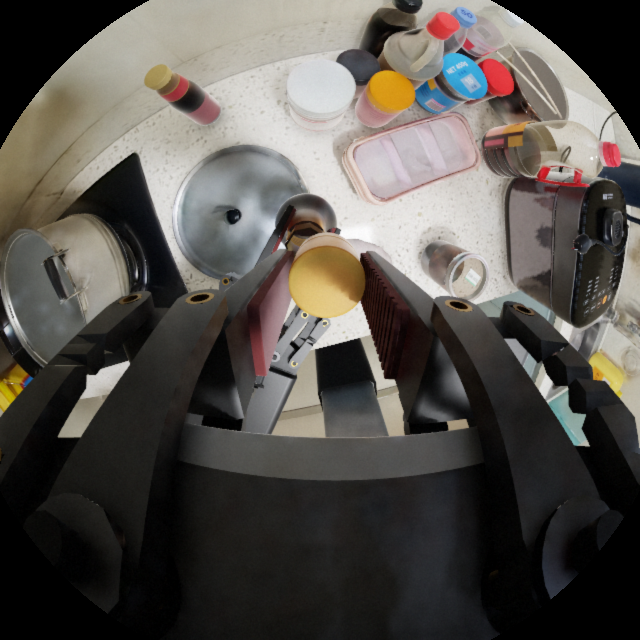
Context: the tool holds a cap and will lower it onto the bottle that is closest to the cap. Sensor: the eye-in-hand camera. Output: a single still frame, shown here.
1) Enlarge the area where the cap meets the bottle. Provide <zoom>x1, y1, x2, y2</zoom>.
<zoom>240, 170, 370, 300</zoom>
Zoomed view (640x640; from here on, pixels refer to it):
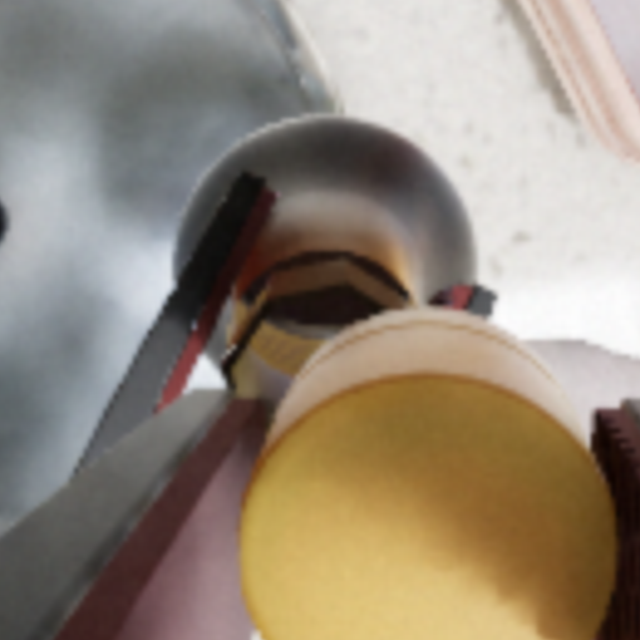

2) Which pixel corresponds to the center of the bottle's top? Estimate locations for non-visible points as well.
(326, 385)

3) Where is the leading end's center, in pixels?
(426, 452)

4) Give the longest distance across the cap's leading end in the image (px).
300

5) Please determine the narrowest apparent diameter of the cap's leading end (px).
281

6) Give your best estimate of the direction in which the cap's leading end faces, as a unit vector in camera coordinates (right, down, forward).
[0.02, -0.51, 0.86]

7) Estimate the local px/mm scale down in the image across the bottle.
7.3

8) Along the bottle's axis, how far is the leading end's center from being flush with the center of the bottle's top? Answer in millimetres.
Can't tell exactly from nearly end-on: roughly 22 to 39 mm. A look from the side would help.

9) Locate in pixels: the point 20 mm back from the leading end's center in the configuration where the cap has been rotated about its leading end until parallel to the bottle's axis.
(443, 506)

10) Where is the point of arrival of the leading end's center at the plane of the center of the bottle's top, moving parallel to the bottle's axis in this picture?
(407, 395)

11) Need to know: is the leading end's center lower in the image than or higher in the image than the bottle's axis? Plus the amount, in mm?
2 mm lower

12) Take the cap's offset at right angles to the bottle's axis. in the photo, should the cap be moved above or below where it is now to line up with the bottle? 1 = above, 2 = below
1

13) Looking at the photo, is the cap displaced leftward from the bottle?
No

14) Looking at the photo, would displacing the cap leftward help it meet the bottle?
Yes

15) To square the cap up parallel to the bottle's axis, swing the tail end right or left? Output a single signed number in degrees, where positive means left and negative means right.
-5

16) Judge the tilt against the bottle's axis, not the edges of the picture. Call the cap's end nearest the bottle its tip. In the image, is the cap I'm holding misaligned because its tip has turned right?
Yes
